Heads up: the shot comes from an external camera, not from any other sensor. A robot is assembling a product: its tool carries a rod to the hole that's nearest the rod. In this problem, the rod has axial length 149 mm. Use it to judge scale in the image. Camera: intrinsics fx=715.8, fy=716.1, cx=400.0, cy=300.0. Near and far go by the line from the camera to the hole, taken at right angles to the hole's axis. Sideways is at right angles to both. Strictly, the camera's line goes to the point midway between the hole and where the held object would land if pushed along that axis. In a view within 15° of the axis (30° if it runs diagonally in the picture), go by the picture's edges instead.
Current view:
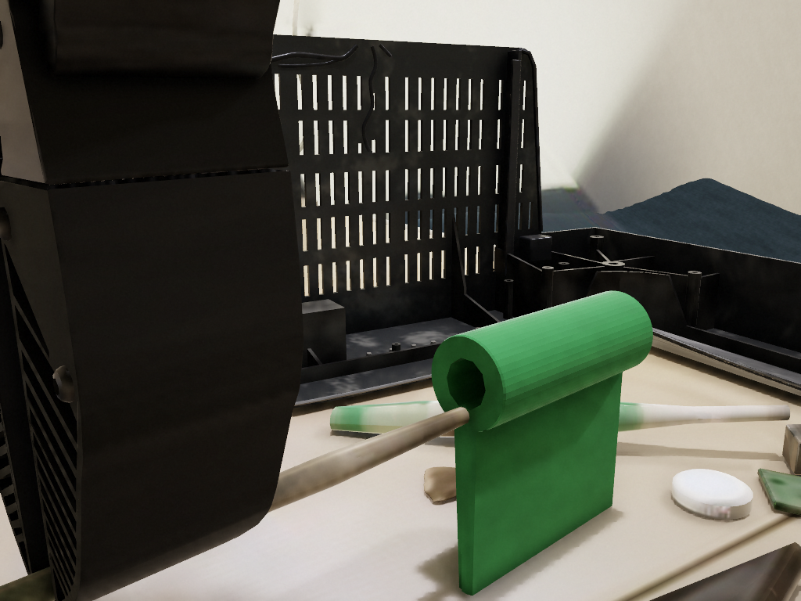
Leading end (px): [462, 415]
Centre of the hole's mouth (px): [465, 384]
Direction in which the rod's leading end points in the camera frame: [0.74, -0.17, 0.65]

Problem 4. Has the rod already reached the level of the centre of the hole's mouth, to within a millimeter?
Yes
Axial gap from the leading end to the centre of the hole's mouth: 0.5 mm
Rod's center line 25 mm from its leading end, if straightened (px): [377, 449]
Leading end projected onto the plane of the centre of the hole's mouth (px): [464, 414]
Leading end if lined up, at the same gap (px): [463, 384]

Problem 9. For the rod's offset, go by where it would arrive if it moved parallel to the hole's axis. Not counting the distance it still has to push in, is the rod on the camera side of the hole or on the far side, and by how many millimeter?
On the far side, 3.9 mm.

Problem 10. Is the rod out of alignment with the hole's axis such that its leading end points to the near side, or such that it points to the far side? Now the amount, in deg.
0.2° to the far side

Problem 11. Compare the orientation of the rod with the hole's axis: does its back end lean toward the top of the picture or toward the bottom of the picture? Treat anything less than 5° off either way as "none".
none
